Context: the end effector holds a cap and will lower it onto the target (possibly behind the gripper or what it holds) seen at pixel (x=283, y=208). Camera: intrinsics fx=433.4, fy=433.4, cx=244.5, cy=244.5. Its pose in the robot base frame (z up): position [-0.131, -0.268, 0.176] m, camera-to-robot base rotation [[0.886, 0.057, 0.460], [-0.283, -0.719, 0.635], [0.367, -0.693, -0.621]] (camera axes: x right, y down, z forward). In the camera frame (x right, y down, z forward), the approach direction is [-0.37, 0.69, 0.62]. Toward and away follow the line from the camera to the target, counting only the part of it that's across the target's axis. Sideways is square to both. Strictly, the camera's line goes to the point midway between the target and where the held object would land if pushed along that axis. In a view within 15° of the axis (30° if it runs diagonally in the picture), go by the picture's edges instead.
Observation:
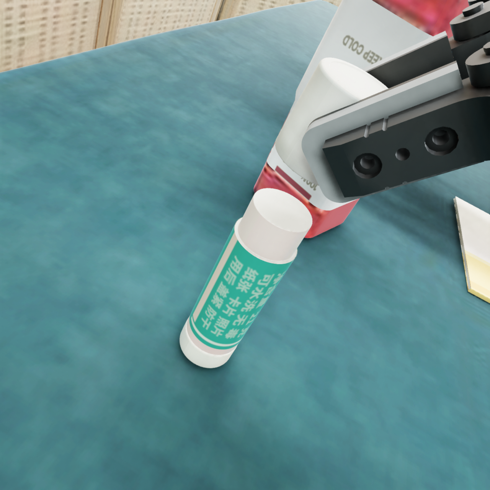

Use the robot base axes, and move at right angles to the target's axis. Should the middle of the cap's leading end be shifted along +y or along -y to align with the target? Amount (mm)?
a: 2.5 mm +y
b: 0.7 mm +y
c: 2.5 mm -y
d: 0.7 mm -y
a
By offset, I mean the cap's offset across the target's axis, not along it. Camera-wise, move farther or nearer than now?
Farther
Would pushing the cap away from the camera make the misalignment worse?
No
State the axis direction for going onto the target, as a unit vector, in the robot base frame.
[0.00, 0.00, -1.00]
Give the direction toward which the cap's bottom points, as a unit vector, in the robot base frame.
[-0.04, 0.05, -1.00]
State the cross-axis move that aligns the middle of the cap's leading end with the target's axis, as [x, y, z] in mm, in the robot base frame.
[1.5, 2.5, 0.0]
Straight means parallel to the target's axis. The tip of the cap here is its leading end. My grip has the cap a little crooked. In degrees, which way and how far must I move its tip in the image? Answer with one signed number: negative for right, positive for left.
-3°
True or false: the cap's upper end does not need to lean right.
true
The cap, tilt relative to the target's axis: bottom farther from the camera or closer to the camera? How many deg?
farther, 1°
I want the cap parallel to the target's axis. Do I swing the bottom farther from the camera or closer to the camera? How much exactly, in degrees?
closer, 1°
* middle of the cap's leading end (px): (312,160)
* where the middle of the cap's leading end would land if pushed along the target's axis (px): (282,213)
